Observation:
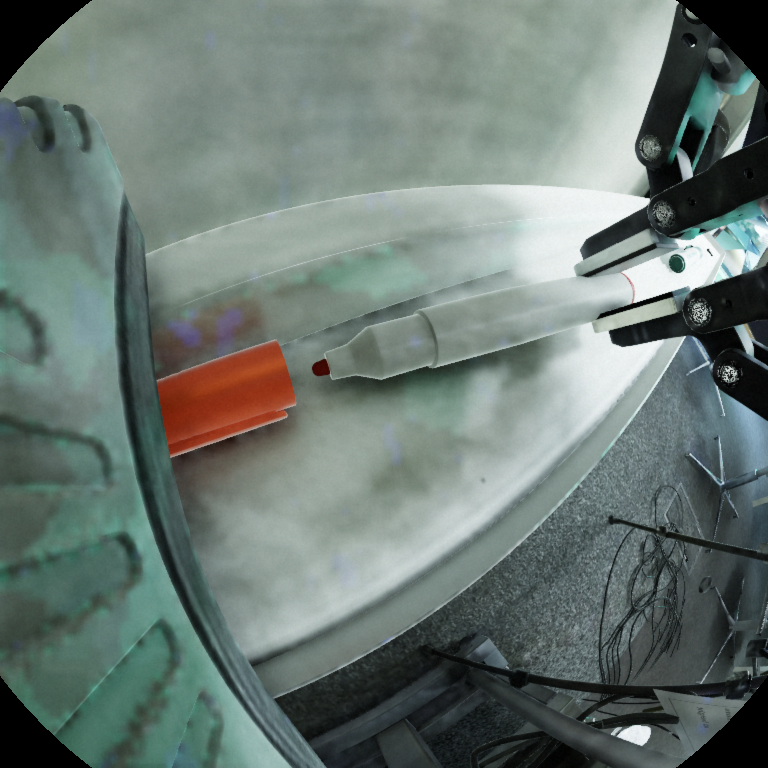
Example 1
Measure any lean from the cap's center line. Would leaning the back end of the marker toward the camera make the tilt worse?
Yes
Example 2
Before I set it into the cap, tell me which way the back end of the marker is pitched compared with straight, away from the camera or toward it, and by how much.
Toward the camera by 8°
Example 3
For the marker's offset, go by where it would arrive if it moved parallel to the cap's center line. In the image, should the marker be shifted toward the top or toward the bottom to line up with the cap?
Toward the top
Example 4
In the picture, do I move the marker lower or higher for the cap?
Move it higher in the picture.
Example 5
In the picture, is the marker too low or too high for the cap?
It's too low in the picture.
